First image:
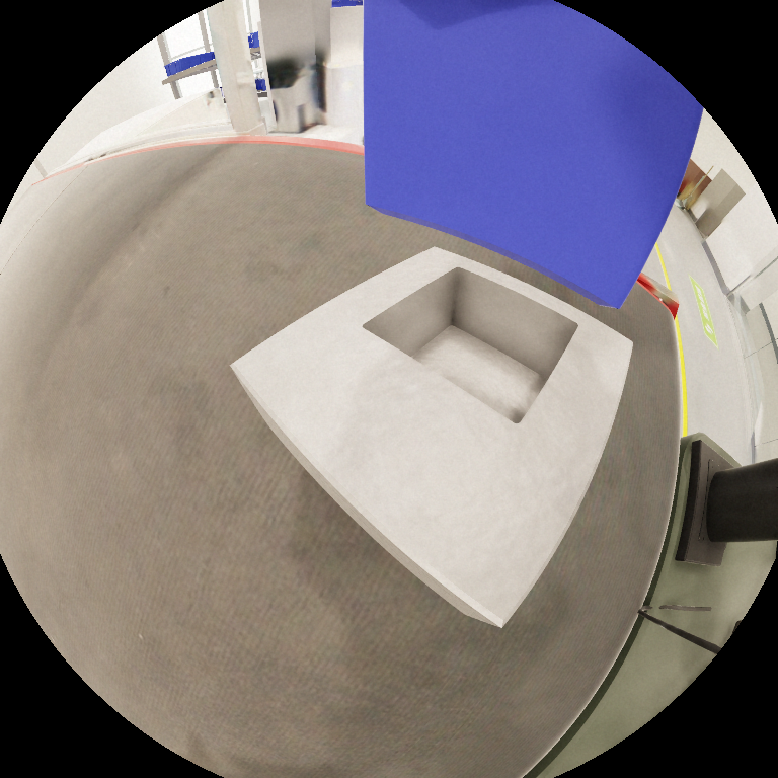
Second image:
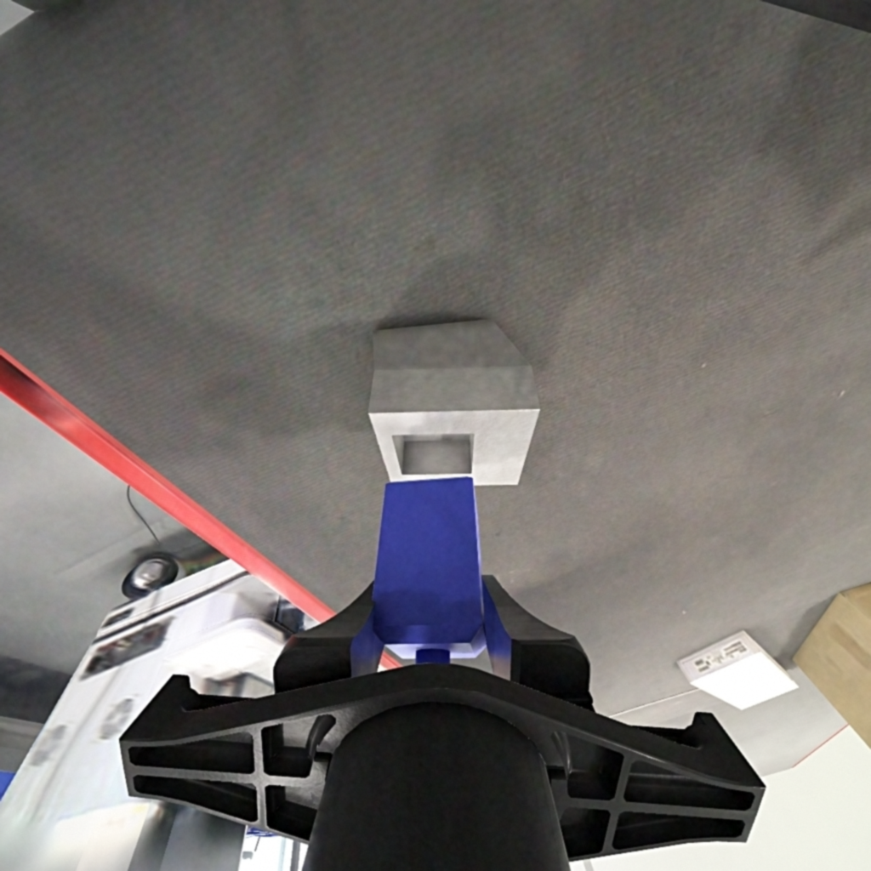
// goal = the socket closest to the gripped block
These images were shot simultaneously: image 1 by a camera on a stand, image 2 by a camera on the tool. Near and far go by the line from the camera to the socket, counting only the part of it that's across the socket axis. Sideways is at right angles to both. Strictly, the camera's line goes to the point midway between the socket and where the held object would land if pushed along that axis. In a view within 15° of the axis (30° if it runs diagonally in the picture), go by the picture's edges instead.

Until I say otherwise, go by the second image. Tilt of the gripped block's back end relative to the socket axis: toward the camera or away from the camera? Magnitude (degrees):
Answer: 5° toward
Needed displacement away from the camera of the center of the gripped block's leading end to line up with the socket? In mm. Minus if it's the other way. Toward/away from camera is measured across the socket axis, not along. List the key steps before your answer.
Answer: The second image: leading end at (434,499), socket at (434,456)
The first image: leading end at (518,219), socket at (481,322)
Let g be the gap along the axis, d the offset away from the second image's camera, and s the offset to the right in the second image
s ≈ 0.3 mm
In the second image it looks 24.3 mm out along the axis: 0.85 g + 0.52 d = 24.3
In the first image it looks 4.1 mm across the axis (right is positive): -0.89 d - 0.45 s = 4.1
Solving: g = 31.5 mm, d = -4.8 mm
Answer: +4.8
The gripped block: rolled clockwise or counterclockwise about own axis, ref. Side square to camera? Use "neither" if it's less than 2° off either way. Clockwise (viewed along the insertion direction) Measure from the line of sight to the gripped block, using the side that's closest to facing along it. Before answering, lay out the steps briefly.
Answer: Across its leading end, its midline runs from (396,501) to (474,496)
Square to the camera, that would run from (395,498) to (474,499)
So it's rolled about 9° counterclockwise
Answer: counterclockwise
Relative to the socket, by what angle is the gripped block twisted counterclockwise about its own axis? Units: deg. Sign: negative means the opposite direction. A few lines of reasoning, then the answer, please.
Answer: Across its leading end, its midline runs from (396,501) to (474,496)
Matched to the socket, that would run from (395,499) to (474,498)
So it's rolled about 6° counterclockwise
Answer: +6
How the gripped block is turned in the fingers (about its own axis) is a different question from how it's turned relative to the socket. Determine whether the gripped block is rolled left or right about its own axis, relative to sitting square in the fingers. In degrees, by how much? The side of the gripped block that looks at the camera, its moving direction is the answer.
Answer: 7° left
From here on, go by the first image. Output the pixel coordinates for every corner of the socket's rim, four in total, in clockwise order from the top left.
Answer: (360,326), (457,266), (579,324), (517,425)
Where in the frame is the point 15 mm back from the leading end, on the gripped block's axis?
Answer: (534,154)
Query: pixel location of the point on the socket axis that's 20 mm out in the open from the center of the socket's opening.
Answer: (493,257)
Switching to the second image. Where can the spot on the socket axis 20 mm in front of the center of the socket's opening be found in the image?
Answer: (434,484)
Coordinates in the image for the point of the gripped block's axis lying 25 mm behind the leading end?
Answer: (434,541)
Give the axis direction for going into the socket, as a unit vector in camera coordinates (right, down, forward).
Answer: [0.01, -0.82, 0.57]
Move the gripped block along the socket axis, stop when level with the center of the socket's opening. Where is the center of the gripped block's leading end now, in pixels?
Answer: (435,451)
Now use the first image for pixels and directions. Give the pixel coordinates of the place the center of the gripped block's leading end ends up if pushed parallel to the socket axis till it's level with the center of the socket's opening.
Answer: (495,330)
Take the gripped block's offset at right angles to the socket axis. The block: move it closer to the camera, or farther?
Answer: Farther
